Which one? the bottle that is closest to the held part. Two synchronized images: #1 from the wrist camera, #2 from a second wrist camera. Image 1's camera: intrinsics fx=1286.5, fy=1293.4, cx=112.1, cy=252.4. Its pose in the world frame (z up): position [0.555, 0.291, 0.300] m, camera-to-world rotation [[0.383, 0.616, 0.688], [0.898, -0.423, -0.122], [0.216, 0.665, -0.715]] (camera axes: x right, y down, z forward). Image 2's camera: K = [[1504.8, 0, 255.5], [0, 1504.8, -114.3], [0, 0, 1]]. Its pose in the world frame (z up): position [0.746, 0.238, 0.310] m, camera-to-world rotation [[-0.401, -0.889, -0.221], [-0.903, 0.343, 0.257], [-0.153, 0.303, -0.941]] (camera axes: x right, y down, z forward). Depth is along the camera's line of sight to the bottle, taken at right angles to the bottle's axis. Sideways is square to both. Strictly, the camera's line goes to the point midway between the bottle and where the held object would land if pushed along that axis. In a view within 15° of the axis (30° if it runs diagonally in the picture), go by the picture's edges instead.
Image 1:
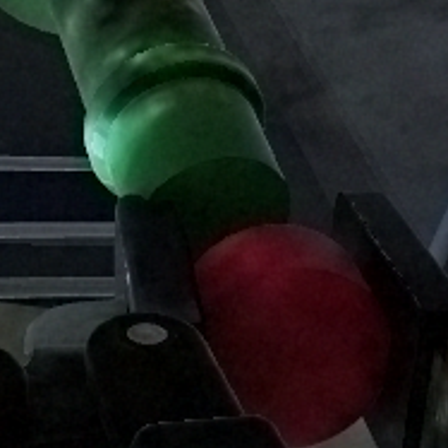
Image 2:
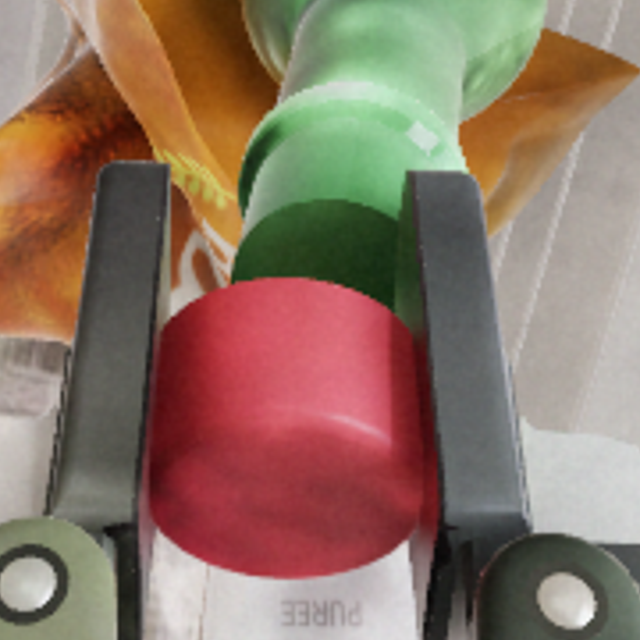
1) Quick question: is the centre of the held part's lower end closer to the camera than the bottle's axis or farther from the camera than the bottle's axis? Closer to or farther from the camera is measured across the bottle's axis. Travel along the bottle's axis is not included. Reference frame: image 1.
farther
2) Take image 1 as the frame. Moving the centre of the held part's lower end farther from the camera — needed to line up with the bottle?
no
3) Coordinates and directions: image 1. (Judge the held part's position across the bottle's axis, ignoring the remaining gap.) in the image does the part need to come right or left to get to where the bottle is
left
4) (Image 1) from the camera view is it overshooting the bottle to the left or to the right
to the right
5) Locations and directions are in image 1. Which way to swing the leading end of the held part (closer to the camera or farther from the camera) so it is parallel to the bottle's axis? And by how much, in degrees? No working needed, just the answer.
closer, 19 degrees
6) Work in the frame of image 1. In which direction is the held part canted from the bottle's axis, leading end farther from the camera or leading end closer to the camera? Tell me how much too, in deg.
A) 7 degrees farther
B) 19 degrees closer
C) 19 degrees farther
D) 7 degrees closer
C
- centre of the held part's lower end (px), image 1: x=268, y=311
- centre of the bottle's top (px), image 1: x=214, y=221
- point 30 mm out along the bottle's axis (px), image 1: x=285, y=392
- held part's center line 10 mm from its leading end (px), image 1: x=286, y=351
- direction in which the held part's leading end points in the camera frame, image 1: [-0.10, -0.42, 0.90]
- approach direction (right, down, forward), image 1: [-0.22, -0.66, 0.72]
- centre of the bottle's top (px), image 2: x=334, y=293
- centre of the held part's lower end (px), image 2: x=285, y=364
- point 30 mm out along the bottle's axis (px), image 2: x=296, y=499
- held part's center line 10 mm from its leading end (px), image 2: x=283, y=463
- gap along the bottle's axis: 15 mm
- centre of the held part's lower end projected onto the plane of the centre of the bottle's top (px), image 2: x=306, y=271
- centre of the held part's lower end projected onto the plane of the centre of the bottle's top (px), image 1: x=233, y=230
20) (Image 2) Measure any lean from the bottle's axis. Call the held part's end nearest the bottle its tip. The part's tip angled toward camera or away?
toward
